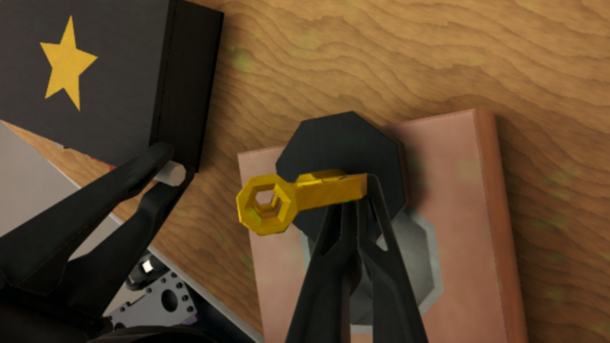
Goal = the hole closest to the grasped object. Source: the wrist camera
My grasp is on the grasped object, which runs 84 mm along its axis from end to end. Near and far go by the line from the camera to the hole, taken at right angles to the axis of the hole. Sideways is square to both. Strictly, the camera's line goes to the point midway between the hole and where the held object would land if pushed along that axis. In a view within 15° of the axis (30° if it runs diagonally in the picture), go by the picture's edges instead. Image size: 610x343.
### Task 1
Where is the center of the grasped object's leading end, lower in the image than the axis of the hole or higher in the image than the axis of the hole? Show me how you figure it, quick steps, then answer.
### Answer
Leading end at (346, 179), hole at (366, 261)
Gap along the axis ≈ 1.8 mm
Pushed straight in, it lands at (348, 178)
Its miss has a component of 83.5 px up in the image
Scale that way ≈ 2.77 px/mm
Offset = 83.5 / 2.77 = 30.1 mm
So: Higher
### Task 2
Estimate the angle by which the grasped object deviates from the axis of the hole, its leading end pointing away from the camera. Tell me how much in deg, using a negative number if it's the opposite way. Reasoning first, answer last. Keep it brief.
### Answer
If it were straight, the grasped object would be seen about 26° from end-on
It's seen about 22° from end-on
Its back end leans 26 - 22 = 4° towards the camera, so its leading end points away from the camera
So: +4
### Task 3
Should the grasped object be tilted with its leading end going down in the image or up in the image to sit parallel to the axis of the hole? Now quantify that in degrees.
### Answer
Down, 2 degrees
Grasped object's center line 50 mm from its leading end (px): (280, 195)
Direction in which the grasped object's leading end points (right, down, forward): [0.43, -0.07, 0.90]
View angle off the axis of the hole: 27 degrees
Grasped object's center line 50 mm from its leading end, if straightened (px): (267, 194)
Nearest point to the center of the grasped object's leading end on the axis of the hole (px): (364, 262)
